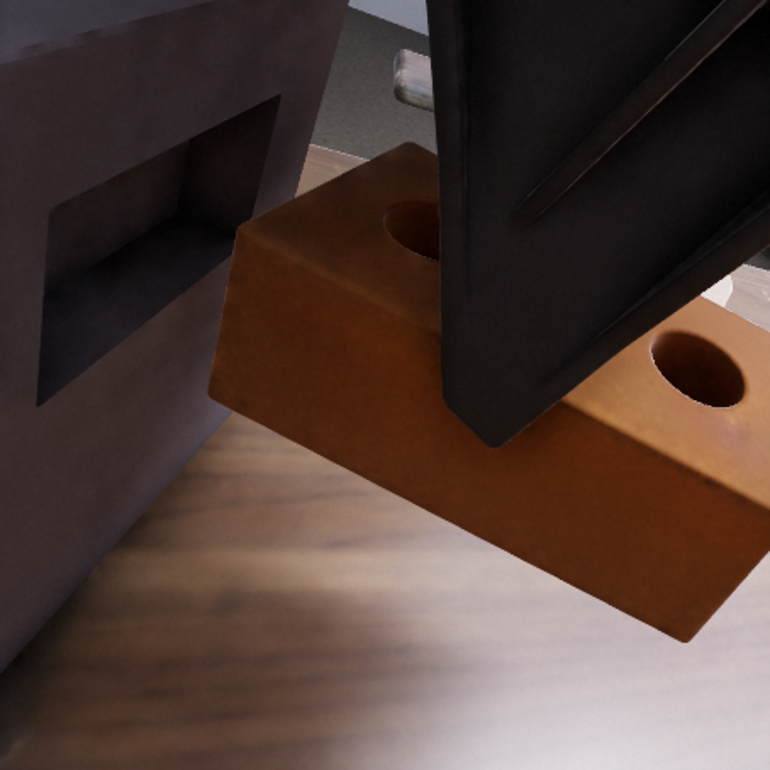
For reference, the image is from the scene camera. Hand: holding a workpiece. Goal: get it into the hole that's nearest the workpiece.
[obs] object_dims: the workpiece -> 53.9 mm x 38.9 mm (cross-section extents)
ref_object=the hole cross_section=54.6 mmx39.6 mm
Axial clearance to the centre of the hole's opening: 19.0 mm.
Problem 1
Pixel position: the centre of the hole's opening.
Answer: [174, 231]
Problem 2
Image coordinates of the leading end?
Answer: [316, 253]
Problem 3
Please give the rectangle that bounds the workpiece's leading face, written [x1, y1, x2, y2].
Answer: [201, 138, 409, 396]
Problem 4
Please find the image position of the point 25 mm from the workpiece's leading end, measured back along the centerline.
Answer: [425, 309]
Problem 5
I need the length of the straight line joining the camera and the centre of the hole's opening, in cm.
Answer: 14.6 cm
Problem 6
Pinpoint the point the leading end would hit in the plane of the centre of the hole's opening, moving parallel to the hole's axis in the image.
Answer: [224, 211]
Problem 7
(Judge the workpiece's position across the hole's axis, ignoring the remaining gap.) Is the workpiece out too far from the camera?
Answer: Yes
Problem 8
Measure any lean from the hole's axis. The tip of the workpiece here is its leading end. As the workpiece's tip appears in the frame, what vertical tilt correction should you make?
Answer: Tip tilted down
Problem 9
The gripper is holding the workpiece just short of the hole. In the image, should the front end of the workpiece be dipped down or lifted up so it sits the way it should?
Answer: down
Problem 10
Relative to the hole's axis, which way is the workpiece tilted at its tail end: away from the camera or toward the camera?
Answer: Toward
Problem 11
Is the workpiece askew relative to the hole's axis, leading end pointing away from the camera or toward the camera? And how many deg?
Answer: 8.0° away
